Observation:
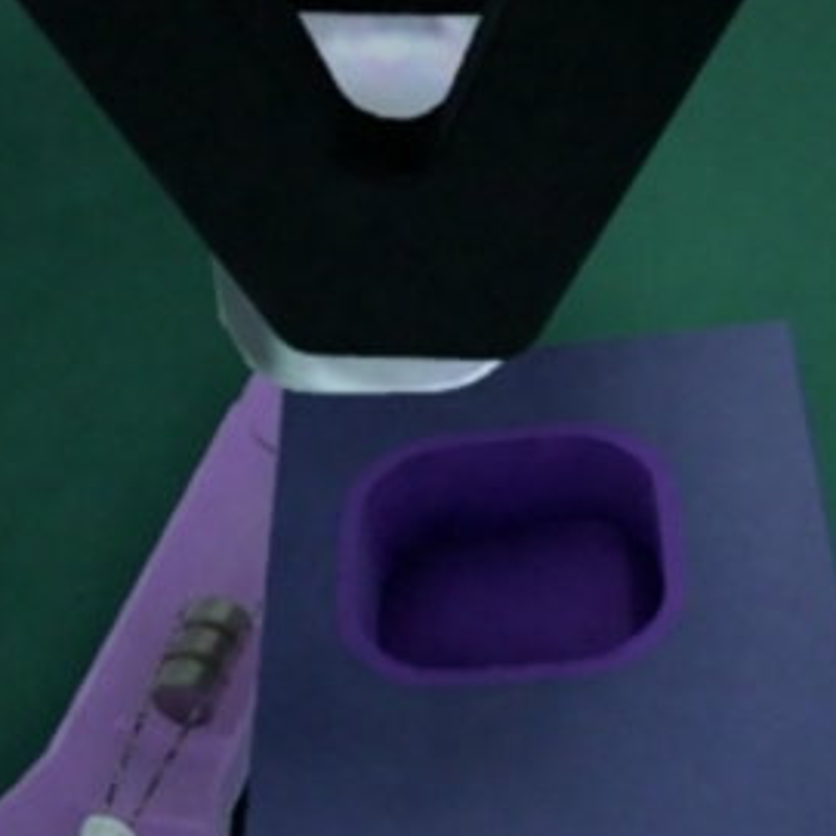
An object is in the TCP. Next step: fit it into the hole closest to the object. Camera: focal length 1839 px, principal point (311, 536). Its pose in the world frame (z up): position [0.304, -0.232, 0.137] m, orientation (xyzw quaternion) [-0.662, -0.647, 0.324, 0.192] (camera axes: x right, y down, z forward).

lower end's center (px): (377, 317)
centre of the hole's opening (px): (507, 547)
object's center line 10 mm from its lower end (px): (372, 190)
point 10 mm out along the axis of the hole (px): (492, 453)
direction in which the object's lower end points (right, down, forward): [0.06, 0.68, 0.73]
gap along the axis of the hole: 25.8 mm
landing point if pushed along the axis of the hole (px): (431, 579)
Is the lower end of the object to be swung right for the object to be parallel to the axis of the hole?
yes
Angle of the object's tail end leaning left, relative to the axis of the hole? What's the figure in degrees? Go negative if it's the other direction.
-7
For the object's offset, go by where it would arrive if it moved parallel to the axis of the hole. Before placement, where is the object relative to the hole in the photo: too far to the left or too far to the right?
It's too far to the left.
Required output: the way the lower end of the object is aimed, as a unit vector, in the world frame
[0.01, -0.12, -0.99]
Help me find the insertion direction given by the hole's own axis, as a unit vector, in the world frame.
[0.00, 0.00, -1.00]
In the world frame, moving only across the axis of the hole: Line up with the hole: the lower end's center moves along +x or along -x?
-x
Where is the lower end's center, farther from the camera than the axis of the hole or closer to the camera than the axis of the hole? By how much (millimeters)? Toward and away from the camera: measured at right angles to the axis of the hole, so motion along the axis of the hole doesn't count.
1.9 mm closer
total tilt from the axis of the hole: 7 degrees
